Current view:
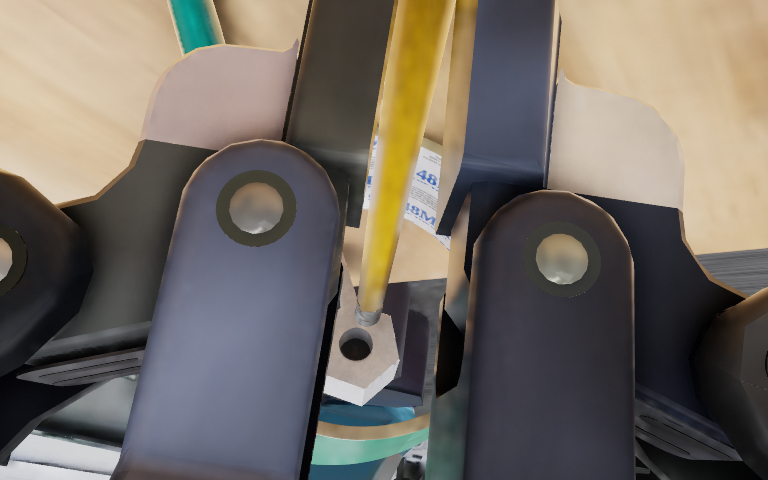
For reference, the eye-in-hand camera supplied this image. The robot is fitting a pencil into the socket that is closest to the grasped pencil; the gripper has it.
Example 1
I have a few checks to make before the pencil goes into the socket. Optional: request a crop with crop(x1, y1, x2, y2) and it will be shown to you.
crop(290, 280, 420, 410)
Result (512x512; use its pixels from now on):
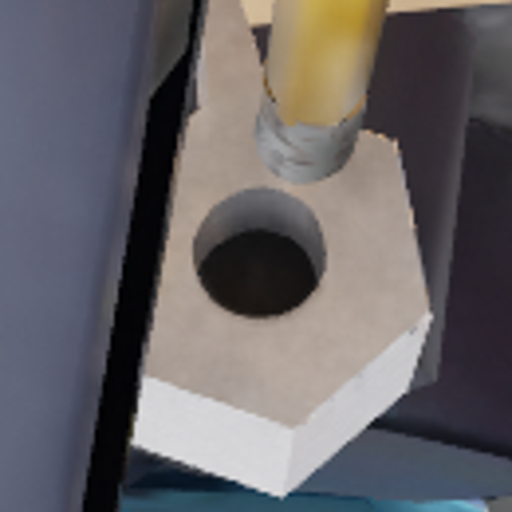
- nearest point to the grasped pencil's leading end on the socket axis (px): (273, 107)
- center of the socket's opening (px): (260, 252)

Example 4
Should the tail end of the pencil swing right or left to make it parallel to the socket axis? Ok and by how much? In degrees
left, 1°
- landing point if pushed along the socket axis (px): (287, 276)
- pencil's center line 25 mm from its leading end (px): (324, 30)

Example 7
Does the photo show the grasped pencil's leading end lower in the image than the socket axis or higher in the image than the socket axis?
lower

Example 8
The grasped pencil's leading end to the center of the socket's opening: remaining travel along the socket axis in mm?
Can't tell exactly from nearly end-on: about 22 to 50 mm. A look from the side would help.
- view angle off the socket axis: 14°
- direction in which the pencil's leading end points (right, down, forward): [-0.07, 0.38, 0.92]
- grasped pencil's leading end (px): (305, 134)
